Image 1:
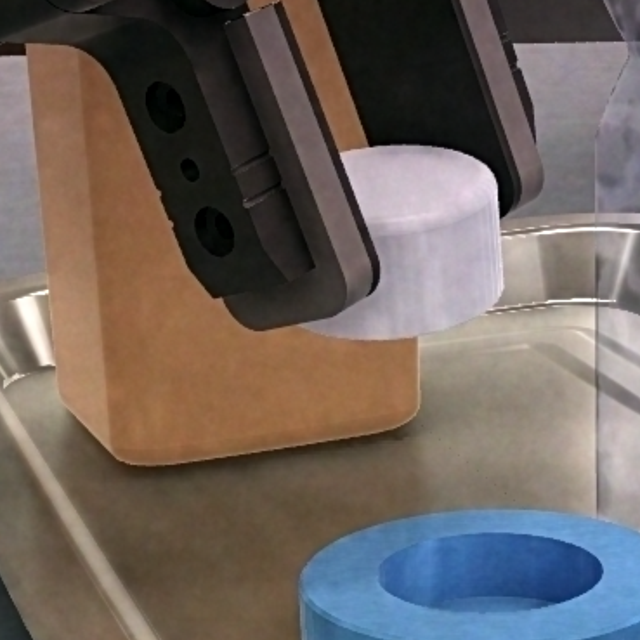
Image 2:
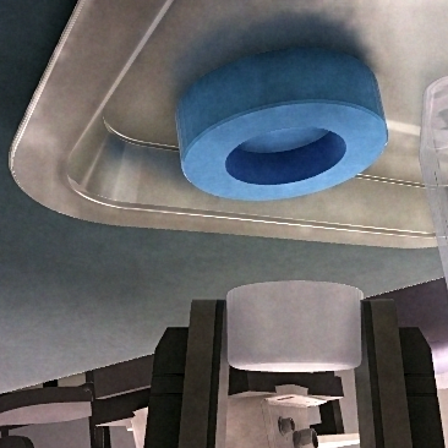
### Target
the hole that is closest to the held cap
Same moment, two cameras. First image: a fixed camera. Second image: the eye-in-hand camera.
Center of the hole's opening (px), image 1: (489, 571)
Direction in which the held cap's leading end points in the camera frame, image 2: [0.00, -0.98, 0.18]
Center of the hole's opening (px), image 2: (285, 158)
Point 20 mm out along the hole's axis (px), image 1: (485, 429)
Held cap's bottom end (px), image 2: (294, 293)

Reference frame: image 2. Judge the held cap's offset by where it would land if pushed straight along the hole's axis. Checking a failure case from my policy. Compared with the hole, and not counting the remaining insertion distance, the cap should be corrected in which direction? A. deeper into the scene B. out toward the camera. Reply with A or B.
A
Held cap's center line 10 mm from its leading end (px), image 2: (295, 339)
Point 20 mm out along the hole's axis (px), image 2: (298, 233)

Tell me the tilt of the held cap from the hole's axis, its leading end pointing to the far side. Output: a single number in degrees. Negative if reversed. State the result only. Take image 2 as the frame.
-4

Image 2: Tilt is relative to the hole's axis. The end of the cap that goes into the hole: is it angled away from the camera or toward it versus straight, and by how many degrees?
Toward the camera, 4°
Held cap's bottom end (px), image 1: (391, 294)

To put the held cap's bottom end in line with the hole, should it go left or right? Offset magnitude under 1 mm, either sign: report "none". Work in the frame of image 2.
Right
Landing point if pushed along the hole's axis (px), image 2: (269, 137)
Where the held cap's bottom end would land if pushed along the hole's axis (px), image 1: (401, 562)

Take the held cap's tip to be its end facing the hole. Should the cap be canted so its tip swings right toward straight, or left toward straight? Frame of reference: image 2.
Left
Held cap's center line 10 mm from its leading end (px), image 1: (386, 223)
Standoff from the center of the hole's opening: 37.7 mm
